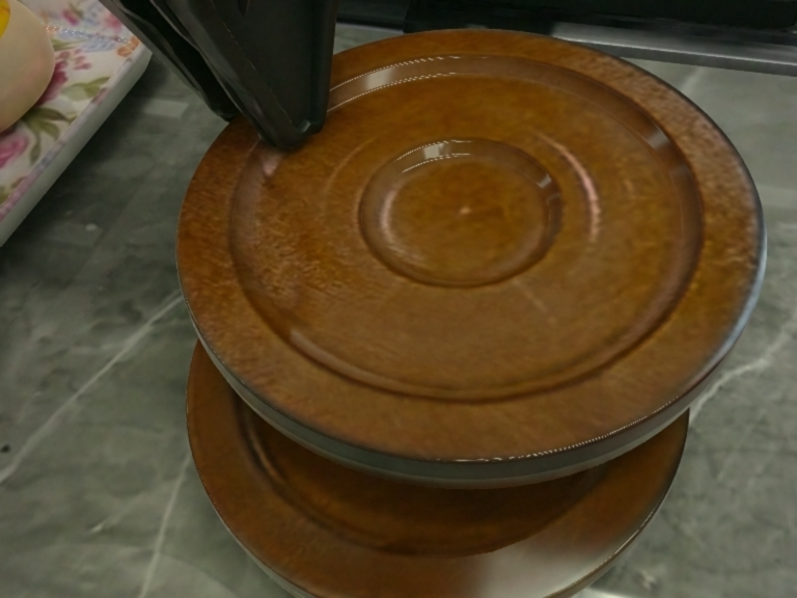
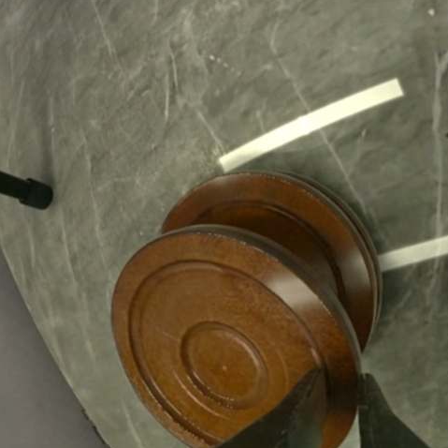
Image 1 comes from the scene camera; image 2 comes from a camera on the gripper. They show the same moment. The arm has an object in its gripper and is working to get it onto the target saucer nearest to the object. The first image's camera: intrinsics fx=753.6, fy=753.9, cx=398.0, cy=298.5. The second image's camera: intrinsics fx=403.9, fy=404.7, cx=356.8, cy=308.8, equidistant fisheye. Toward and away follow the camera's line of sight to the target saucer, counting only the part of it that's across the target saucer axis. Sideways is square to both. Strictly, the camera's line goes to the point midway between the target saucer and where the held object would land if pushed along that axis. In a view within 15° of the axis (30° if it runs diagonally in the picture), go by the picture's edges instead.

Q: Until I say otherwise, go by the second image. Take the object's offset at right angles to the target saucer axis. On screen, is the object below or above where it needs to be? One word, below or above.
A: below
